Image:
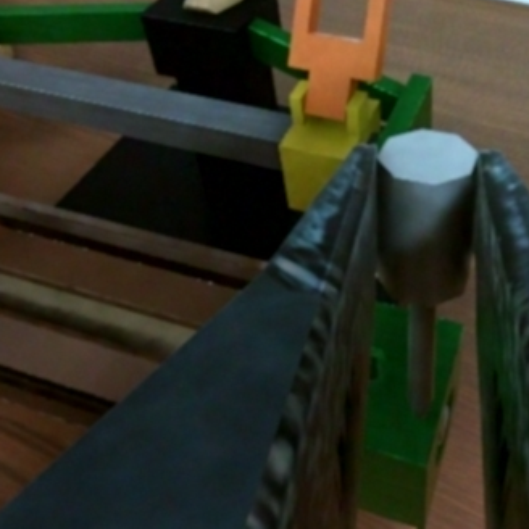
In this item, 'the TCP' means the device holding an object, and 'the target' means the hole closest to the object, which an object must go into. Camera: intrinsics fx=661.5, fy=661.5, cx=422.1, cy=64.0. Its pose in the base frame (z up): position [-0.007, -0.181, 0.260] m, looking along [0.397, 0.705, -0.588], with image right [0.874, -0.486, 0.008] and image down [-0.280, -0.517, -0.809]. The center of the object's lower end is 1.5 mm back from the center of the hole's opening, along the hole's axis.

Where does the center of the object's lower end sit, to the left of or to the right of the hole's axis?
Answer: Right
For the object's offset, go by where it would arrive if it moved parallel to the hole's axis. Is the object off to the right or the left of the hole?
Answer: It's off to the right.
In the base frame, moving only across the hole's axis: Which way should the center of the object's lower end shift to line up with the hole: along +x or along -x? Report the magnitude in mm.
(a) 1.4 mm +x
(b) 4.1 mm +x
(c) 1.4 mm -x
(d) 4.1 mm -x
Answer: d
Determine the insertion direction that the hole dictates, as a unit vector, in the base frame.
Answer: [0.00, 0.00, -1.00]
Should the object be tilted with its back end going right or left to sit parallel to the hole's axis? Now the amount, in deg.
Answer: Left, 1.9°
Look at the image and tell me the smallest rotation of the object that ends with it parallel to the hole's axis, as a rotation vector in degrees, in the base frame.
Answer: [10, -7, 0]
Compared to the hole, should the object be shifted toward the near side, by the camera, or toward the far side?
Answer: Toward the far side, 10.8 mm.
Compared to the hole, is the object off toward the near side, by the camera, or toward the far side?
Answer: Toward the near side, 10.8 mm.
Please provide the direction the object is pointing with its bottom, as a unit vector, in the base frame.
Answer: [-0.12, -0.17, -0.98]
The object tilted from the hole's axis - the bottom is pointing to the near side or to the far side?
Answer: Near side
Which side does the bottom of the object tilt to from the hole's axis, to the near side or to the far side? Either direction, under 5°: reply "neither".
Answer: Near side
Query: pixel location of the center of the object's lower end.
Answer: [419, 415]
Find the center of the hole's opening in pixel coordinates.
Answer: [365, 365]
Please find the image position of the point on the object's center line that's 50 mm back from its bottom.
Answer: [427, 177]
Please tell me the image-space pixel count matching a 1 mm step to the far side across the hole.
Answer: 5.0
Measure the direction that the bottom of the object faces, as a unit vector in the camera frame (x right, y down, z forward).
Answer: [-0.02, 0.91, 0.41]
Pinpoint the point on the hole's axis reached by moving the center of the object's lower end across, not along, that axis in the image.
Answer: [365, 361]
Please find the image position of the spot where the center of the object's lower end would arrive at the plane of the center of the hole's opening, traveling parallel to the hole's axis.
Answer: [419, 419]
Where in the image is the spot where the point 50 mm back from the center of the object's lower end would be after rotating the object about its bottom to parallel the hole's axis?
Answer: [421, 228]
